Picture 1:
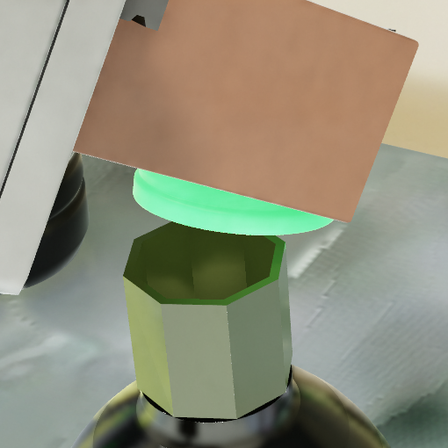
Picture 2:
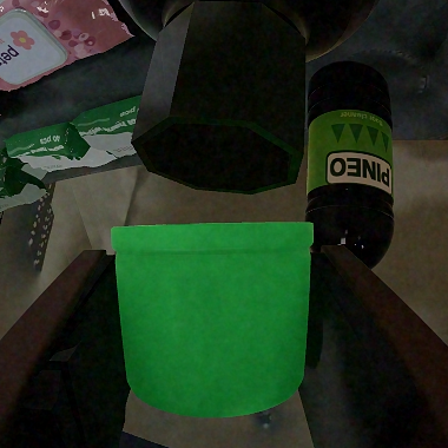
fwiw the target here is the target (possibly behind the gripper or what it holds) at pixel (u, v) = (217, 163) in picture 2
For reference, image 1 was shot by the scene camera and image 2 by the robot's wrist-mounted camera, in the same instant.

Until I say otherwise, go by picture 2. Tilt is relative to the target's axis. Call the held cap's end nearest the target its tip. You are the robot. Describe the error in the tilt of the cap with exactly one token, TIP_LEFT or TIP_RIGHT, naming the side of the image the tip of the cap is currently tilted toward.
TIP_LEFT
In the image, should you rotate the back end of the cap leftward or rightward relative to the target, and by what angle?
Leftward, 9°
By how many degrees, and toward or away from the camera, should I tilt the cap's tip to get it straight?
16 degrees, away from the camera.
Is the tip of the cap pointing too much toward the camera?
Yes
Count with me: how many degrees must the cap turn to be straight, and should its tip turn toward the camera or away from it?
16 degrees, away from the camera.
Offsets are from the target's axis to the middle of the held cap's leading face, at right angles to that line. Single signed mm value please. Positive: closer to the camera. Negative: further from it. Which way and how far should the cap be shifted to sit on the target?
6
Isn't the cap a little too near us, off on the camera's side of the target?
No
